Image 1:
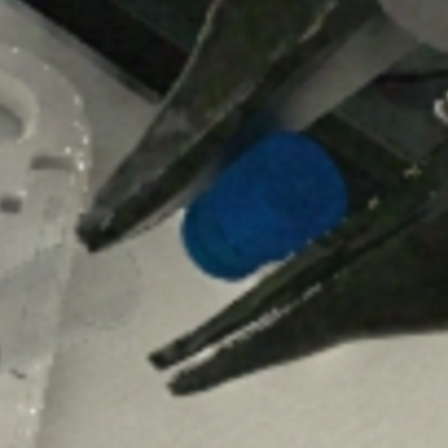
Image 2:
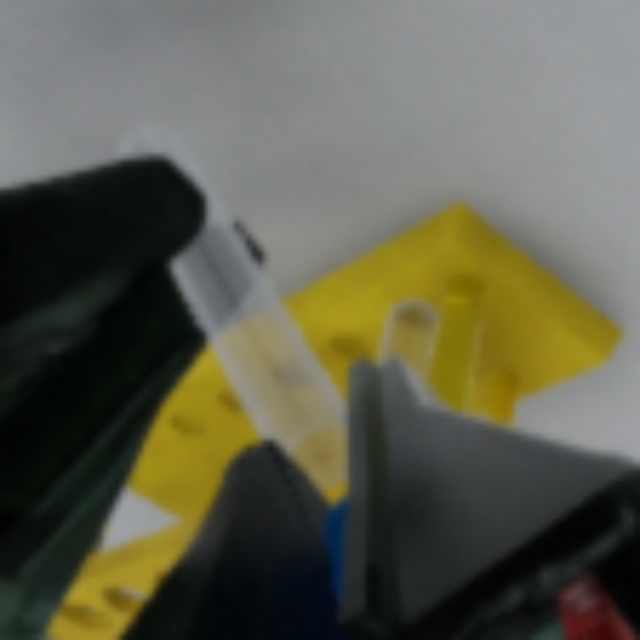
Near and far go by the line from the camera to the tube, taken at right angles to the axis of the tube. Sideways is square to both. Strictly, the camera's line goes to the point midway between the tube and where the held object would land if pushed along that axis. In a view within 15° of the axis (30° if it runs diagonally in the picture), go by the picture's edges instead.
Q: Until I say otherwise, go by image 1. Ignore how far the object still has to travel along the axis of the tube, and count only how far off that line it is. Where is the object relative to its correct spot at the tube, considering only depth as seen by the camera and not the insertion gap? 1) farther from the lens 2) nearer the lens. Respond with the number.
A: 1

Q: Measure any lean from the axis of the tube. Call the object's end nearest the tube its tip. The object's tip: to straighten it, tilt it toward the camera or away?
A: Away, by 6°.

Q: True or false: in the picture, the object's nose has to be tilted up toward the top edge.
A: True

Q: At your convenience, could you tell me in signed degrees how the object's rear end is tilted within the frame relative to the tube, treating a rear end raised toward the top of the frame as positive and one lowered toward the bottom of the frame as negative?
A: +7°
